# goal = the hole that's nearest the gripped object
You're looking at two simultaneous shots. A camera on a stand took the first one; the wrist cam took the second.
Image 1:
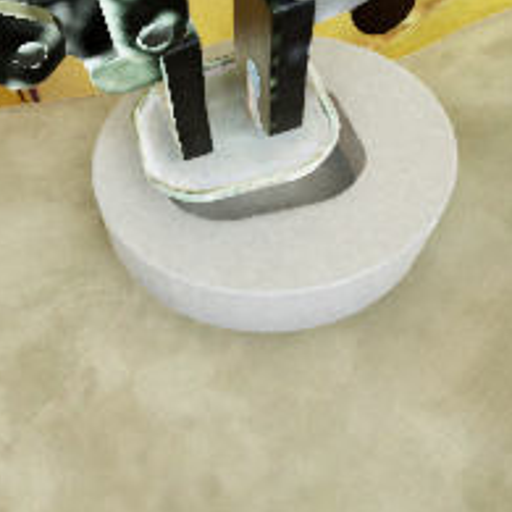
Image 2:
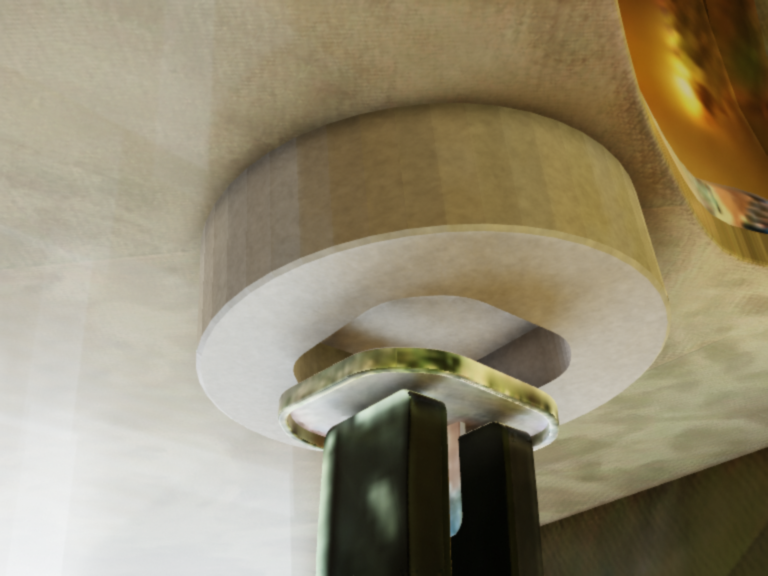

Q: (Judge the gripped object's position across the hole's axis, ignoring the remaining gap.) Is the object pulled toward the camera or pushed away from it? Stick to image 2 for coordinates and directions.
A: pulled
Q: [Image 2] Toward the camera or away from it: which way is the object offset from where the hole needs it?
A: Toward
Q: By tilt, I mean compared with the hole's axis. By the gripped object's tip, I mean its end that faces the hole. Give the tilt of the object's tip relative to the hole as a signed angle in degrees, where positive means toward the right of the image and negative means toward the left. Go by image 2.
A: +6°
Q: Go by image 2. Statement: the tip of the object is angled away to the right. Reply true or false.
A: true
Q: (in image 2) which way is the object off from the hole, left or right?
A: left
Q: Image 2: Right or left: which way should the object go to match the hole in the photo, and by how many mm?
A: Right, 3.1 mm
